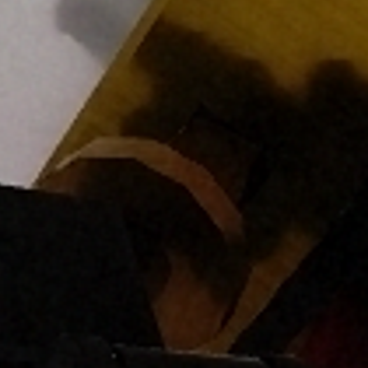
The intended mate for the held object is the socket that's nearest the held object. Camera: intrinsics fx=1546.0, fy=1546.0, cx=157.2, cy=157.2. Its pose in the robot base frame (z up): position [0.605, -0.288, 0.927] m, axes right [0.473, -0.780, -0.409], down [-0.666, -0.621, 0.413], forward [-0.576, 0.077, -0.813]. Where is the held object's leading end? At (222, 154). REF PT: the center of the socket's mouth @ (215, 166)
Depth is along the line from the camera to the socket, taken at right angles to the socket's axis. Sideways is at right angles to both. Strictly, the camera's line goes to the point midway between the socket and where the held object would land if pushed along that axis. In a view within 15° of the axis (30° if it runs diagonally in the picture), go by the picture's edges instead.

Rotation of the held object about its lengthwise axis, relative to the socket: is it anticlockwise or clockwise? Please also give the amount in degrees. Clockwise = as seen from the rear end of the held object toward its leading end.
12.5 deg anticlockwise
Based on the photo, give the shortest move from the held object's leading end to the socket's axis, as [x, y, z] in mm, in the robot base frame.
[-3.2, 0.0, 0.0]
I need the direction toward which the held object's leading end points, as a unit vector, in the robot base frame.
[0.00, 0.00, -1.00]
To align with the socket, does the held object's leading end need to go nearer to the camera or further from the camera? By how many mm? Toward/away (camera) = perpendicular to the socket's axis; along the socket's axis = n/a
3.2 mm further
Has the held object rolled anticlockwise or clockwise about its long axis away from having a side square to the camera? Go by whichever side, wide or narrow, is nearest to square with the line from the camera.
anticlockwise
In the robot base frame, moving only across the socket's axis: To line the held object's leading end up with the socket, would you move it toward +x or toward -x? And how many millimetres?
3.2 mm -x
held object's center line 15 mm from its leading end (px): (172, 210)
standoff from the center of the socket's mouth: 1.8 mm
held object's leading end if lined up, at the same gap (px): (209, 172)
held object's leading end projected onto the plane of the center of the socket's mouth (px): (228, 148)
